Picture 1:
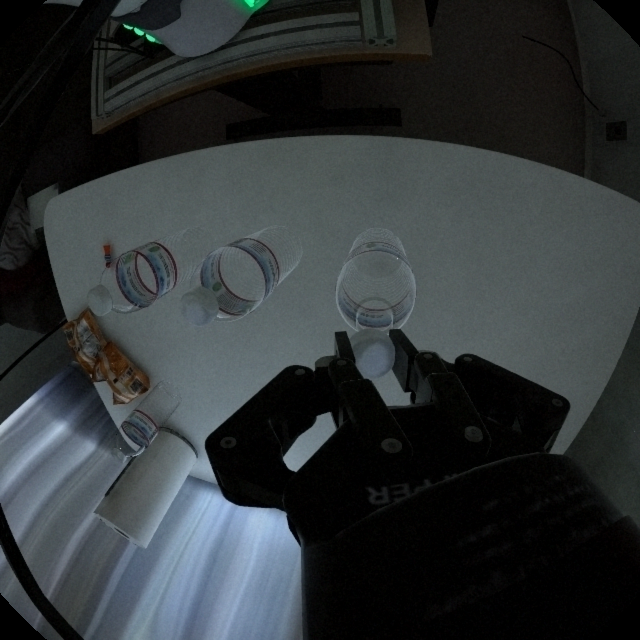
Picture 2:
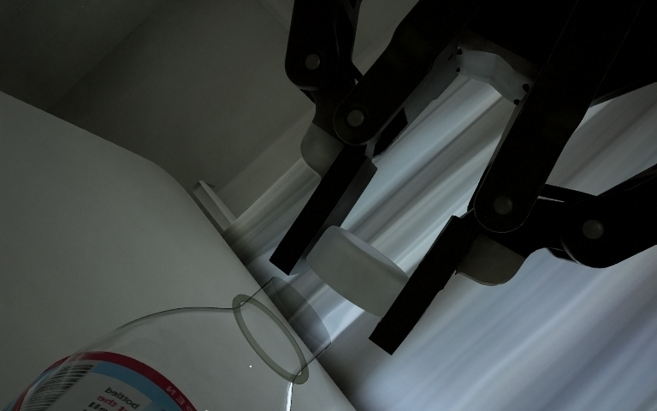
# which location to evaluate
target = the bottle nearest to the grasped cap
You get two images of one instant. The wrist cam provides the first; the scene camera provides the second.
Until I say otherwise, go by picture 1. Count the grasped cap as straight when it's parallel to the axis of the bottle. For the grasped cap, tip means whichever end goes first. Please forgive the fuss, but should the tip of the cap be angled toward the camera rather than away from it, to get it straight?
Yes
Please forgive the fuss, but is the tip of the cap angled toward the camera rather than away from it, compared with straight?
No
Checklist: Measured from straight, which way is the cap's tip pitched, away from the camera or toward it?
The tip is pitched 6° away from the camera.
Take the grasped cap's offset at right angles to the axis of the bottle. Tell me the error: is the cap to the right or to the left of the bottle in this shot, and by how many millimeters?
To the left, 2.3 millimeters
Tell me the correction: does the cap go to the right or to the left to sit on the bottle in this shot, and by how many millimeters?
To the right, 2.3 millimeters
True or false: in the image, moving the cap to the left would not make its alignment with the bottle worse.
False
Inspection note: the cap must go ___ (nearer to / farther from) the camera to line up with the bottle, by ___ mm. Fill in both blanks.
Nearer to, 10.8 mm
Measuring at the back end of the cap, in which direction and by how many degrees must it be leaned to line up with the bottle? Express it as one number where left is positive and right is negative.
+13°
